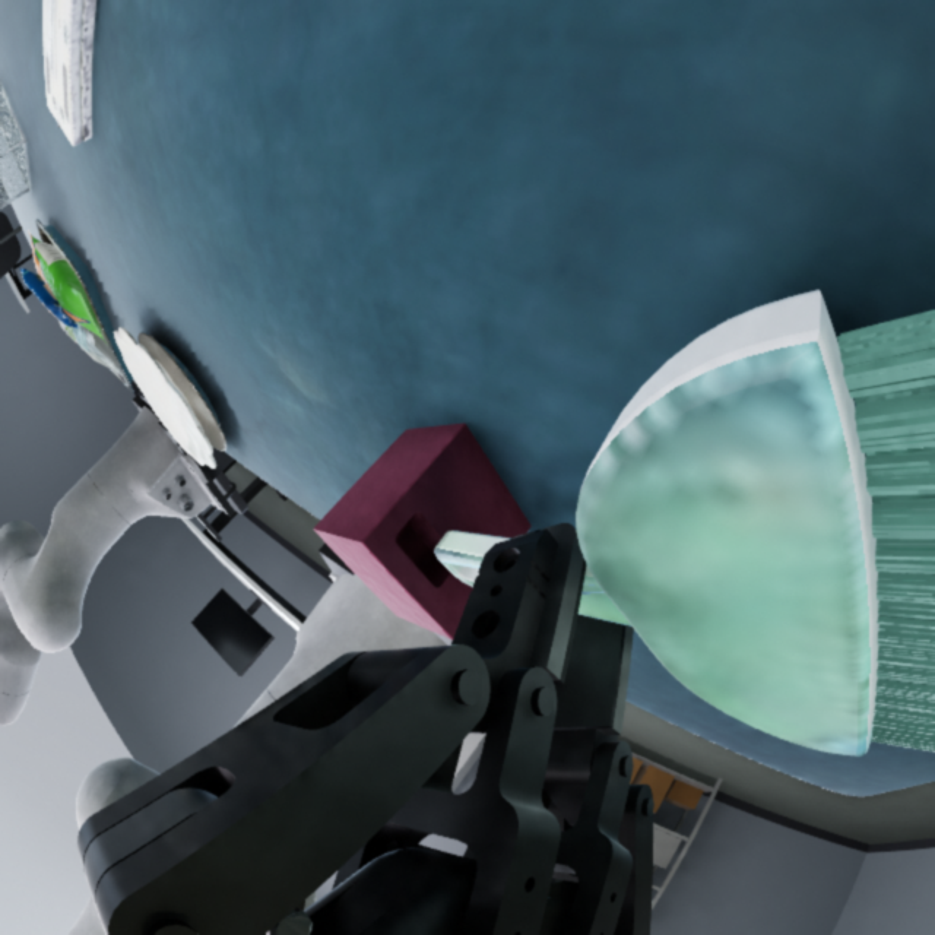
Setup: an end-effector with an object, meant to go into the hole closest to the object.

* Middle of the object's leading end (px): (451, 557)
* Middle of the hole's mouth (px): (428, 550)
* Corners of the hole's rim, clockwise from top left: (418, 509), (459, 560), (437, 590), (393, 539)
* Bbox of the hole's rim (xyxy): [393, 509, 459, 590]
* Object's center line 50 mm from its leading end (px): (560, 579)
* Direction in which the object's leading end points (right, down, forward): [-0.59, 0.03, 0.81]
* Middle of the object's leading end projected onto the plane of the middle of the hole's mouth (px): (442, 555)
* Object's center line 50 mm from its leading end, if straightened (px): (573, 582)
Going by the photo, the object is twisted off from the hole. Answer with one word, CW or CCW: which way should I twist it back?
CW
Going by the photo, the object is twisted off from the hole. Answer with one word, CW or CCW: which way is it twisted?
CCW
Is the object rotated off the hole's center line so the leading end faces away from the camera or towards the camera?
Away
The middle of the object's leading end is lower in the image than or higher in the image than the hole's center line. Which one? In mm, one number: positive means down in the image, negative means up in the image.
+0.5
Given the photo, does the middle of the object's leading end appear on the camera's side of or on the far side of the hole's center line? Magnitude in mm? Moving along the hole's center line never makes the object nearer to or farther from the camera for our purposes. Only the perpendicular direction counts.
Far side, 6.5 mm
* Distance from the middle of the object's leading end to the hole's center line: 6.5 mm
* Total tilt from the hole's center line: 6.1°
